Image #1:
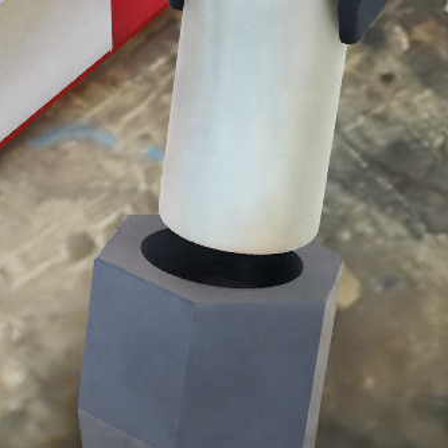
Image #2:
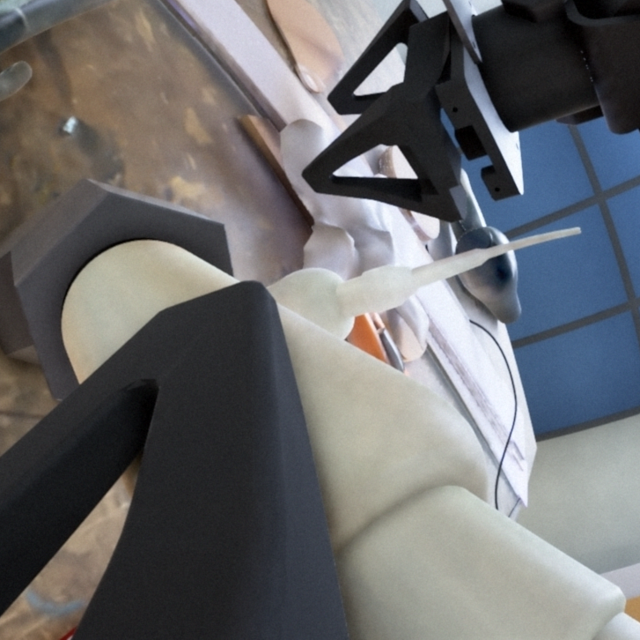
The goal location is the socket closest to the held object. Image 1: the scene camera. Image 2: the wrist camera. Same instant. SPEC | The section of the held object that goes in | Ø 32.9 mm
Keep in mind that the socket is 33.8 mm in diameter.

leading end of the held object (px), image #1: [237, 225]
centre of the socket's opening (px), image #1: [222, 255]
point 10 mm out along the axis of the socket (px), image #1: [228, 211]
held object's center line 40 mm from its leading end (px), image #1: [263, 39]
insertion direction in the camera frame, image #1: [-0.11, 0.92, 0.37]
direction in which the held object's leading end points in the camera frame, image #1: [-0.10, 0.92, 0.38]
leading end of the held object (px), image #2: [140, 317]
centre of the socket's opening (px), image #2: [138, 313]
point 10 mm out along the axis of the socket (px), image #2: [151, 330]
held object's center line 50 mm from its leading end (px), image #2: [254, 443]
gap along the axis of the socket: 7 mm
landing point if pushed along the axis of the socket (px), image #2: [131, 306]
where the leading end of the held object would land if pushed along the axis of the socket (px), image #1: [232, 258]
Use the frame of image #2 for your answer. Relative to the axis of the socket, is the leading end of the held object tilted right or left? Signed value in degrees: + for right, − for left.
-1
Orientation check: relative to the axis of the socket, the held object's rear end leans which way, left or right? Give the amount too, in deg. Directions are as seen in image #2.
right, 1 deg
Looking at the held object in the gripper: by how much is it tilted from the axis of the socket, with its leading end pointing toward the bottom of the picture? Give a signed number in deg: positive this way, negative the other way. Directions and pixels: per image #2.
1
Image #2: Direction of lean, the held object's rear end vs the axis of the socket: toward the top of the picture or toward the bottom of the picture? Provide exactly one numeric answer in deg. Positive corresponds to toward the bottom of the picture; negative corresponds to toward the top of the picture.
-1
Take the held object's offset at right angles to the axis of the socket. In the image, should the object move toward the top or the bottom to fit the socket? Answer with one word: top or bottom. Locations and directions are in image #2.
bottom
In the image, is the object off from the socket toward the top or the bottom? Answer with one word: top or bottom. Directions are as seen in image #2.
top
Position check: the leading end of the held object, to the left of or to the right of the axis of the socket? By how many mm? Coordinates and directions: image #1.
right, 2 mm
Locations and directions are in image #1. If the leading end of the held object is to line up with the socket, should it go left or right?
left
